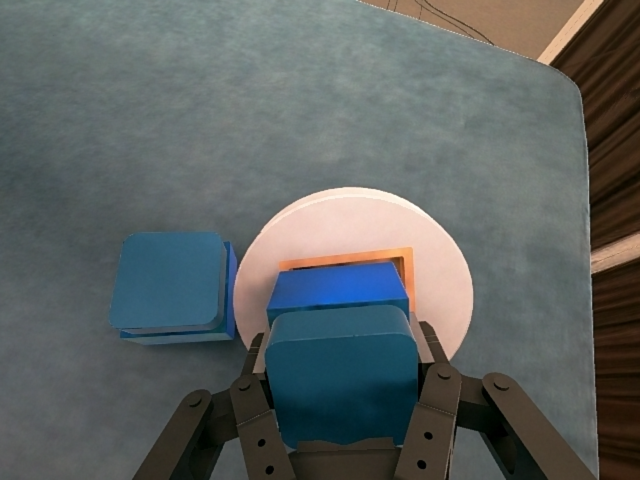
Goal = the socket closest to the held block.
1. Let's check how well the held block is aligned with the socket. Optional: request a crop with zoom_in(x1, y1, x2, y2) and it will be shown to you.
zoom_in(200, 170, 430, 400)
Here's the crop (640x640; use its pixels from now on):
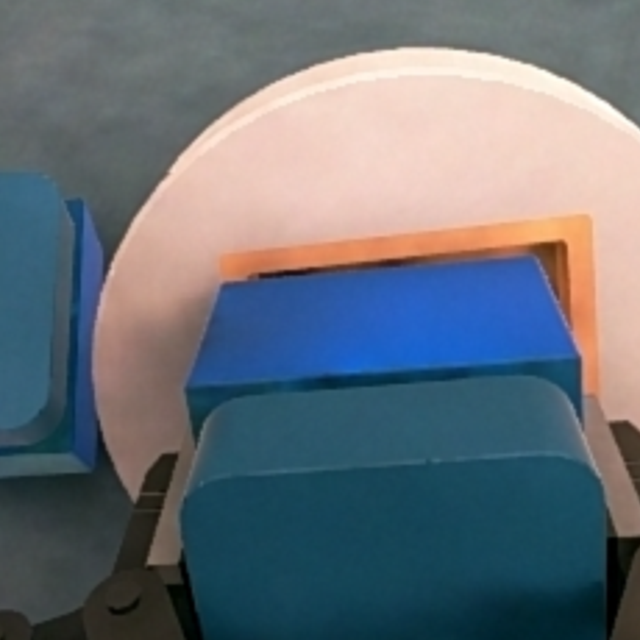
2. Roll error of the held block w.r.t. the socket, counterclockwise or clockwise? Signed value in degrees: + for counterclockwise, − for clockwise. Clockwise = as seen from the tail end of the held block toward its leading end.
-1
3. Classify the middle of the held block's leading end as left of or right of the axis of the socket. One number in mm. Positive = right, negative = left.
-6
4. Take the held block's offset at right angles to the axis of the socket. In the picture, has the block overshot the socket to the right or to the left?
It has overshot to the left.
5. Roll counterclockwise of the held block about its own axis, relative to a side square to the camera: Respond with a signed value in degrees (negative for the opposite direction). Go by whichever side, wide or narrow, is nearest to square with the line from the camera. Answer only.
3
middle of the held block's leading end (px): [390, 404]
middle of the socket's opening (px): [420, 396]
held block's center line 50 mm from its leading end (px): [399, 592]
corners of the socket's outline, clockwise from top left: [245, 274], [567, 239], [581, 508], [293, 533]
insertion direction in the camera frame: [0.04, -0.33, 0.94]
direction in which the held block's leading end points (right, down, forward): [0.03, -0.35, 0.94]
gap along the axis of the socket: 2 mm
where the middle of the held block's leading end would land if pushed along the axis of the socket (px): [390, 400]
